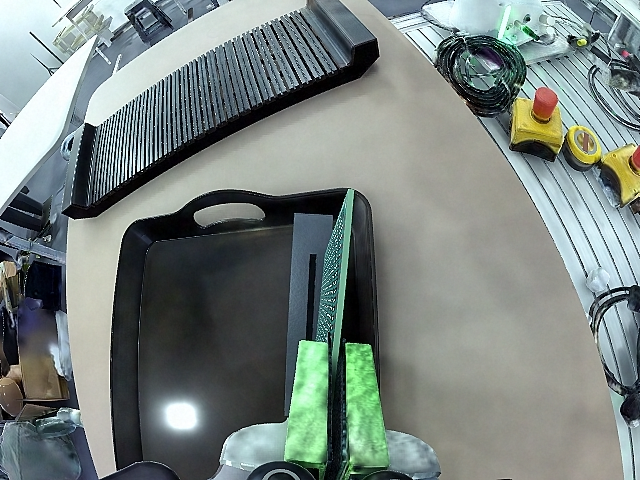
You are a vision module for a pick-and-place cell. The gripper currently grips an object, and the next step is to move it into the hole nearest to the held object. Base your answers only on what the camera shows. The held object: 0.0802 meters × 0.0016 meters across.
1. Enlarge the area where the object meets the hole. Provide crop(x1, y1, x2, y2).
crop(180, 190, 430, 440)
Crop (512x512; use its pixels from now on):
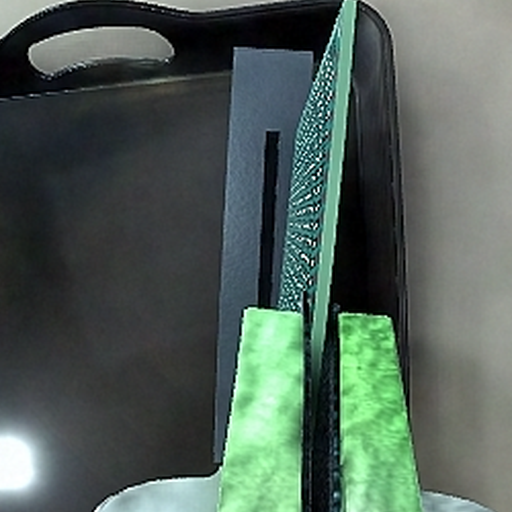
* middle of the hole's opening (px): (266, 264)
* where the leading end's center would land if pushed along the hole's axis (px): (285, 261)
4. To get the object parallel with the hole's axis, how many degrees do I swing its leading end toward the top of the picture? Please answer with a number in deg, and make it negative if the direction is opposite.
-1
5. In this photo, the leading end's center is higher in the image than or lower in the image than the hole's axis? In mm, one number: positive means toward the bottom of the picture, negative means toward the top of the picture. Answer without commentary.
-1.1
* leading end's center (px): (285, 261)
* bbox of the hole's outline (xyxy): [253, 131, 279, 395]
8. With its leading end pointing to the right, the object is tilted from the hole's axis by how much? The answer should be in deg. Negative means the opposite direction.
+1
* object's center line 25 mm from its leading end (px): (288, 267)
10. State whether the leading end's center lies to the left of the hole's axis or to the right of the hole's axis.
right
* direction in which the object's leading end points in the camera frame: [-0.04, 0.19, 0.98]
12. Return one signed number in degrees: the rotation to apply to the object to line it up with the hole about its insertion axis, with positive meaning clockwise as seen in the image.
-3
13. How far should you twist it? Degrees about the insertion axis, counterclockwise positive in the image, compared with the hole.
+3
